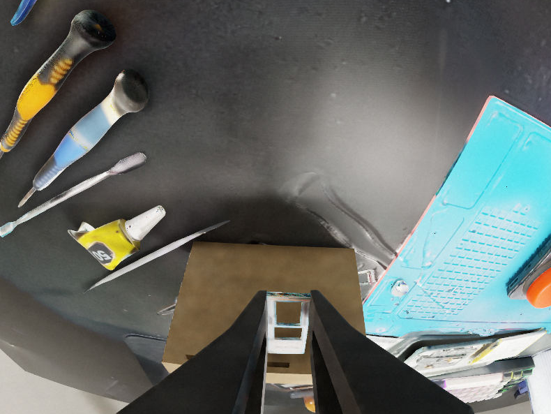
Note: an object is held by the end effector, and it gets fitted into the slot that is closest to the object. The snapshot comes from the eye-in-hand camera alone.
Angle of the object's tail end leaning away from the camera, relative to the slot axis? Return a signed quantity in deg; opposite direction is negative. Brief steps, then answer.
If it were straight, the object would be seen about 24° from end-on
It's seen about 33° from end-on
Its tail end leans 33 - 24 = 9° away from the camera, so its leading end points toward the camera
So: +9
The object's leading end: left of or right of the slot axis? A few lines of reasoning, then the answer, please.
Leading end at (285, 352), slot at (271, 364)
Gap along the axis ≈ 16.5 mm
Pushed straight in, it lands at (284, 366)
Its miss has a component of 13.1 px right
Scale that way ≈ 2.1 px/mm
Offset = 13.1 / 2.1 = 6.2 mm
So: Right
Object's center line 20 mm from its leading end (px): (288, 325)
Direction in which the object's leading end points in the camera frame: [-0.02, 0.82, 0.57]
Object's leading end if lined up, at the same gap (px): (271, 350)
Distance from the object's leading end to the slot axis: 6.3 mm
